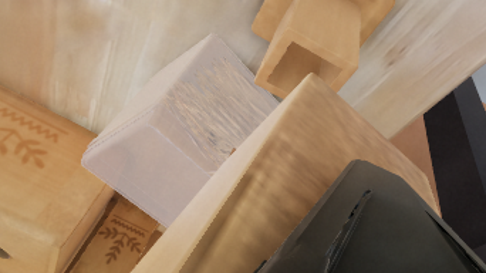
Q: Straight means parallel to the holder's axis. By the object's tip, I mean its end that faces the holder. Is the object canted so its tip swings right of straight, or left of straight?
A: Right

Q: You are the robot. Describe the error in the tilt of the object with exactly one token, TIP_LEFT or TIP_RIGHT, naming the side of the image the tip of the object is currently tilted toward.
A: TIP_RIGHT

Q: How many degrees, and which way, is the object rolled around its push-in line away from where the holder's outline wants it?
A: 8° clockwise.

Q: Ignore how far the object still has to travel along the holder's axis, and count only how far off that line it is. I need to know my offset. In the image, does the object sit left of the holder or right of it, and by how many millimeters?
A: Right of it, 10.9 mm

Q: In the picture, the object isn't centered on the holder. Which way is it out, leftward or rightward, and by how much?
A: Rightward, 10.9 mm

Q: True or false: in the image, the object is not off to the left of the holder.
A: True

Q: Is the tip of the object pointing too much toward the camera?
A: No

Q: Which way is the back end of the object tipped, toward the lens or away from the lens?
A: Toward the lens
